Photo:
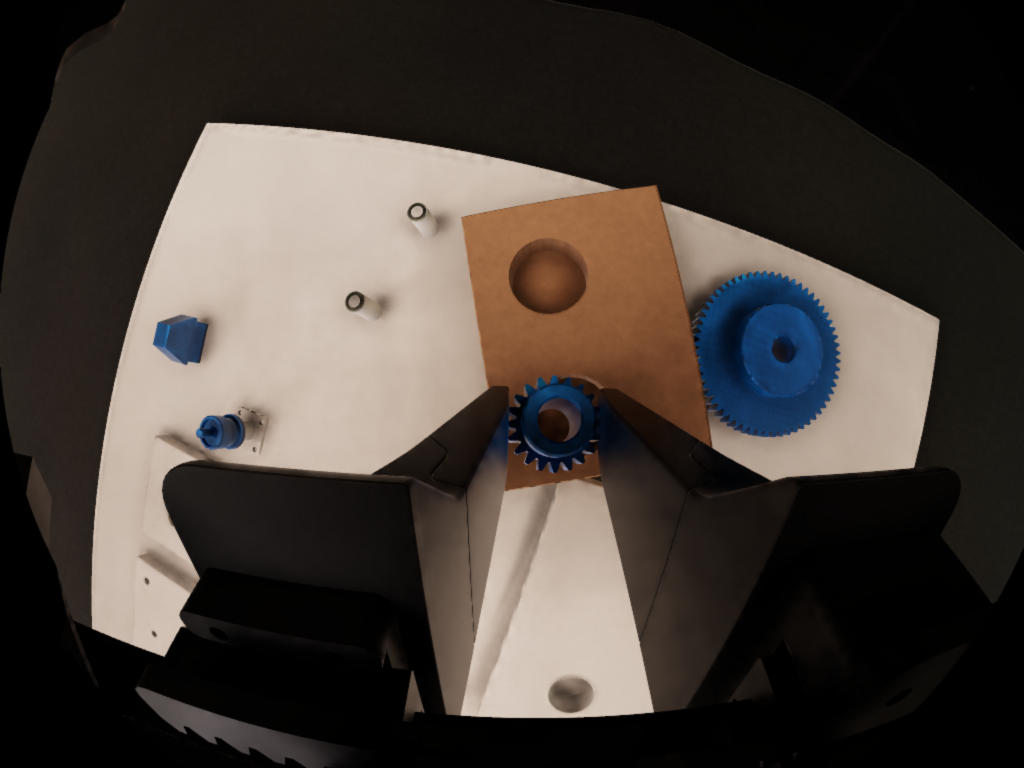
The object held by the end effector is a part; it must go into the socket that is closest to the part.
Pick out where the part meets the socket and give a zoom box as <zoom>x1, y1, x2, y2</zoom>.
<zoom>470, 300, 670, 500</zoom>
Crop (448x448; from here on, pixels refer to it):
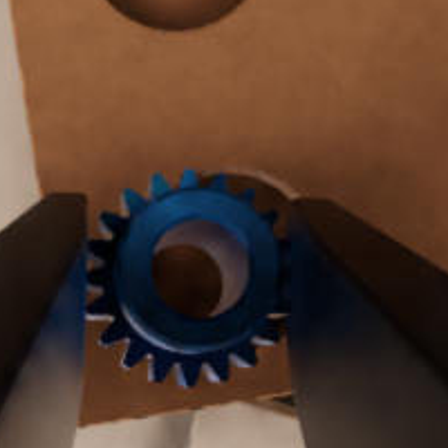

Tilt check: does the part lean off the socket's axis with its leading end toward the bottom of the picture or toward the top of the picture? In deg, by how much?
Down, 6°

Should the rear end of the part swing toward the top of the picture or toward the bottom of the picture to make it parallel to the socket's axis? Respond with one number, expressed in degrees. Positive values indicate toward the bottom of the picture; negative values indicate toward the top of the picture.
6

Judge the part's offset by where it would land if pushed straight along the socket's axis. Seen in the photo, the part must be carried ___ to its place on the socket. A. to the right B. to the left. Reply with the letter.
A

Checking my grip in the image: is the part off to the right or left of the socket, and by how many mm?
Left, 6.1 mm

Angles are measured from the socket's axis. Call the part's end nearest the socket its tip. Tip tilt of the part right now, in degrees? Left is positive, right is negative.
+6°

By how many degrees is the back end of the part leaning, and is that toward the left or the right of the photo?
6°, toward the right.

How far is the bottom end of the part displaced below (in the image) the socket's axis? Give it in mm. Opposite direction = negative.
2.6

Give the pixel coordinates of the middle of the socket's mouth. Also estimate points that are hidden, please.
(231, 259)

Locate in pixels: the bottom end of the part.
(182, 284)

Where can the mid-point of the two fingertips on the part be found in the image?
(173, 242)

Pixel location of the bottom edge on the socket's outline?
(231, 352)

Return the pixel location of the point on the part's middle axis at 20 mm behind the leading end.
(199, 268)

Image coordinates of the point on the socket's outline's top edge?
(230, 165)

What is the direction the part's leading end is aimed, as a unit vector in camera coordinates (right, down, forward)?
[0.00, 0.16, 0.99]

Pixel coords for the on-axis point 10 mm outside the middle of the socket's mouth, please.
(233, 259)

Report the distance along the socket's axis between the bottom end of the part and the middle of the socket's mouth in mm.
Hard to tell from nearly end-on: probably 21 to 37 mm. A look from the side would help.

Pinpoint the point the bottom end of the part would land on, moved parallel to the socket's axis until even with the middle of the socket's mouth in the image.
(185, 279)

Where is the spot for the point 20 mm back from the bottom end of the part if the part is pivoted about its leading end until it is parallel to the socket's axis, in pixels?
(178, 290)
